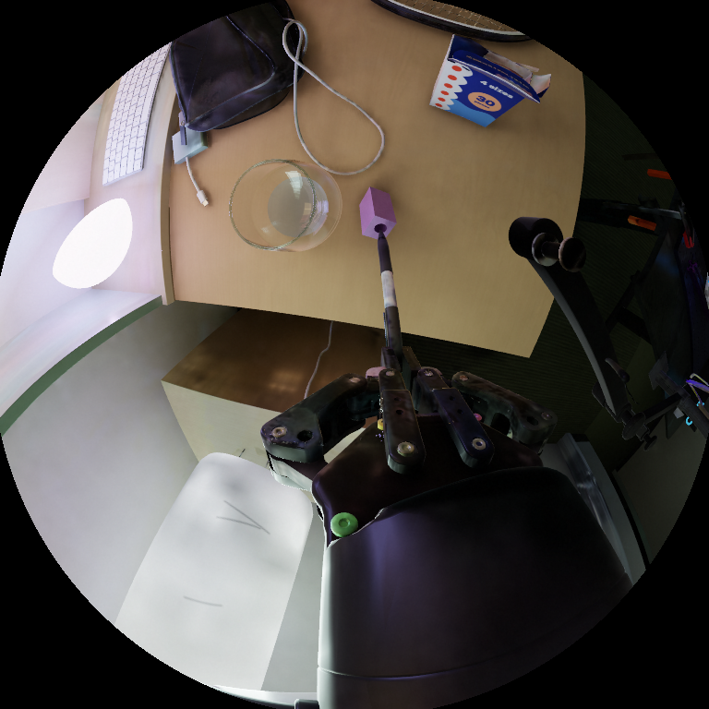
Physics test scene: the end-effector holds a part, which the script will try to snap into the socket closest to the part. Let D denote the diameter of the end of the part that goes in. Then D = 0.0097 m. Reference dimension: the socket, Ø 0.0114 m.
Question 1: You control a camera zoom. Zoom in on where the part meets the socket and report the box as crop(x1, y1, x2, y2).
crop(330, 190, 430, 290)
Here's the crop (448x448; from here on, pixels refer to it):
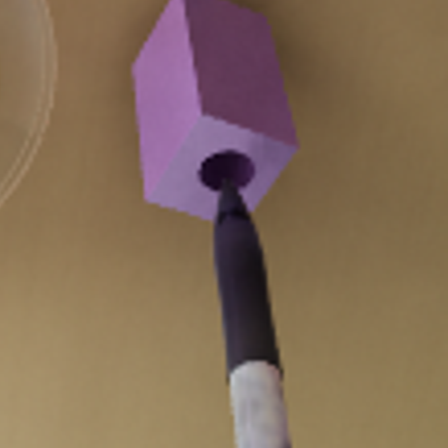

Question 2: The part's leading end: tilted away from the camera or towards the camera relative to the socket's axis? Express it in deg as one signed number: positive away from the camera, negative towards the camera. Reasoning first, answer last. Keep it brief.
If it were straight, the part would be seen about 41° from end-on
It's seen about 43° from end-on
Its rear end leans 43 - 41 = 2° away from the camera, so its leading end points towards the camera
Answer: -2
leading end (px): (227, 180)
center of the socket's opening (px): (227, 172)
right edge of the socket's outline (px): (255, 168)
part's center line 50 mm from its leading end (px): (255, 375)
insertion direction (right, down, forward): [-0.04, -0.93, 0.36]
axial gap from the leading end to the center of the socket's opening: 2.2 mm
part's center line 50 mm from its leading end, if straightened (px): (255, 367)
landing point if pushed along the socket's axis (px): (226, 173)
